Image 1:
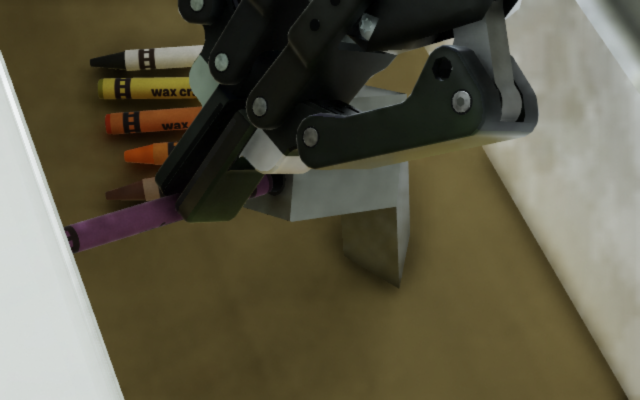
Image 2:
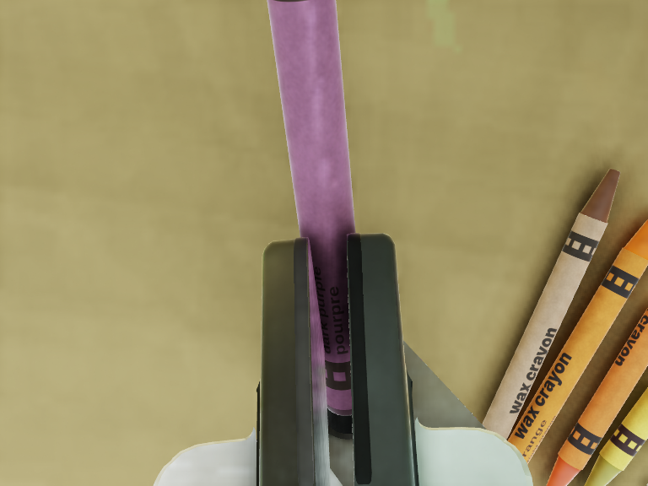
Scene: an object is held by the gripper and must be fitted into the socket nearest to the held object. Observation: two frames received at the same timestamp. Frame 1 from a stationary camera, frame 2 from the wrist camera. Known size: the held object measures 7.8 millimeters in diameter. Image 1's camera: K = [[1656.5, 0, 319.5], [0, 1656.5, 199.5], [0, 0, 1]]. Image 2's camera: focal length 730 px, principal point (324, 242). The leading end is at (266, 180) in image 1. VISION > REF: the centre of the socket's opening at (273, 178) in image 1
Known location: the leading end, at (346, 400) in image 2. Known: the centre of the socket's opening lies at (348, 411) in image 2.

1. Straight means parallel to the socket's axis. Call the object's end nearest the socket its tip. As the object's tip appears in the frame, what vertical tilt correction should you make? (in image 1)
Tip tilted down
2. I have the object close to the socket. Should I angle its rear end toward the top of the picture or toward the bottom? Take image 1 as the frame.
Top
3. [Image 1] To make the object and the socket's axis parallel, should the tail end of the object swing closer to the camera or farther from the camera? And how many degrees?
Closer, 7 degrees
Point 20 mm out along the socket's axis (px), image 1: (223, 183)
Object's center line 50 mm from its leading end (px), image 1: (126, 222)
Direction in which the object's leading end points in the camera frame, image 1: [0.76, -0.24, 0.61]
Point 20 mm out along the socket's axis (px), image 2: (342, 341)
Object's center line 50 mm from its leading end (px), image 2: (316, 132)
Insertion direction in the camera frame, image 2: [0.07, 0.69, 0.72]
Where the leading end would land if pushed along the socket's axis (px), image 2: (347, 409)
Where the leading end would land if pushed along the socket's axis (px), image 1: (272, 179)
